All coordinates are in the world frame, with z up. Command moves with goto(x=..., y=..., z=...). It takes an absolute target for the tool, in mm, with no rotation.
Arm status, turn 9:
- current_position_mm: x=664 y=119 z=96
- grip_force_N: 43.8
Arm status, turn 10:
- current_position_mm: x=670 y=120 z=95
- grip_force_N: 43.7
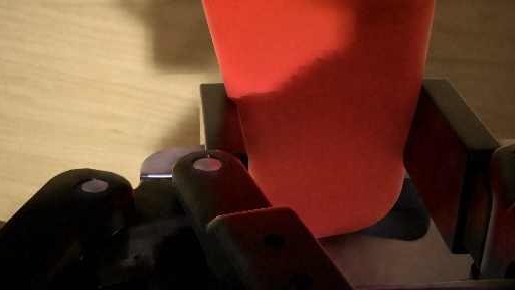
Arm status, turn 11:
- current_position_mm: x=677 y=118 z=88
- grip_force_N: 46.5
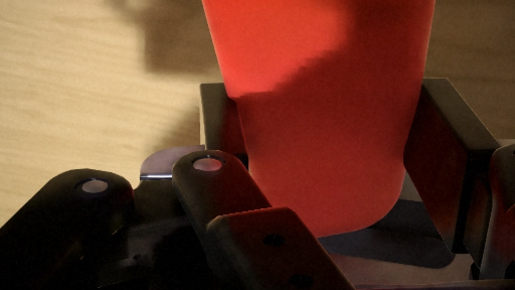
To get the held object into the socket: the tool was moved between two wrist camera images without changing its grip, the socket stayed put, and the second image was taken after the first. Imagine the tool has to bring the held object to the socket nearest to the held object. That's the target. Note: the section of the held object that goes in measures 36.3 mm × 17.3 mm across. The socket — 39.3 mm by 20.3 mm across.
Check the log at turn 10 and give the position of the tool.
x=670 y=120 z=95

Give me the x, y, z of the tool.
x=677 y=118 z=88

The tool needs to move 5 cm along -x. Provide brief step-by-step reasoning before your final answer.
Now at x=677 y=118 z=88
Move by x=-50 y=0 z=0
x: 677 - 50 = 627
y: 118 + 0 = 118
z: 88 + 0 = 88
So: goto(x=627, y=118, z=88)
